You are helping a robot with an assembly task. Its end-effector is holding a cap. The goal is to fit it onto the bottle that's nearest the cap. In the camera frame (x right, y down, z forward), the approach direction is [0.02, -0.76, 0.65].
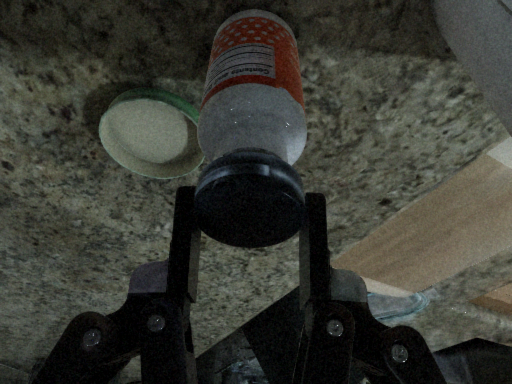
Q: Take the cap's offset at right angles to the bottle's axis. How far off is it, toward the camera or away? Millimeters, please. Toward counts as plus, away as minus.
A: +6.6 mm
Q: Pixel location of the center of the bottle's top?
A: [250, 175]
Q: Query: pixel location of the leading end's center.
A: [250, 189]
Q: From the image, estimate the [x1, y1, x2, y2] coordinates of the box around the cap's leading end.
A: [196, 151, 303, 220]
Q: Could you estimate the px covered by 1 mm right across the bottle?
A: 2.4
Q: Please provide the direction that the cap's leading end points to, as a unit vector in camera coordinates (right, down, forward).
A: [0.02, -0.77, 0.64]
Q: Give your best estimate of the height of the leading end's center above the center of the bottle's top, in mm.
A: 13.7 mm
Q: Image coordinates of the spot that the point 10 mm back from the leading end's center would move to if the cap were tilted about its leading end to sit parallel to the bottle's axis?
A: [249, 210]
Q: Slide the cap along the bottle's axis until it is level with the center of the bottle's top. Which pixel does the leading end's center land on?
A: [251, 164]
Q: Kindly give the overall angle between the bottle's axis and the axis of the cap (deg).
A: 1°
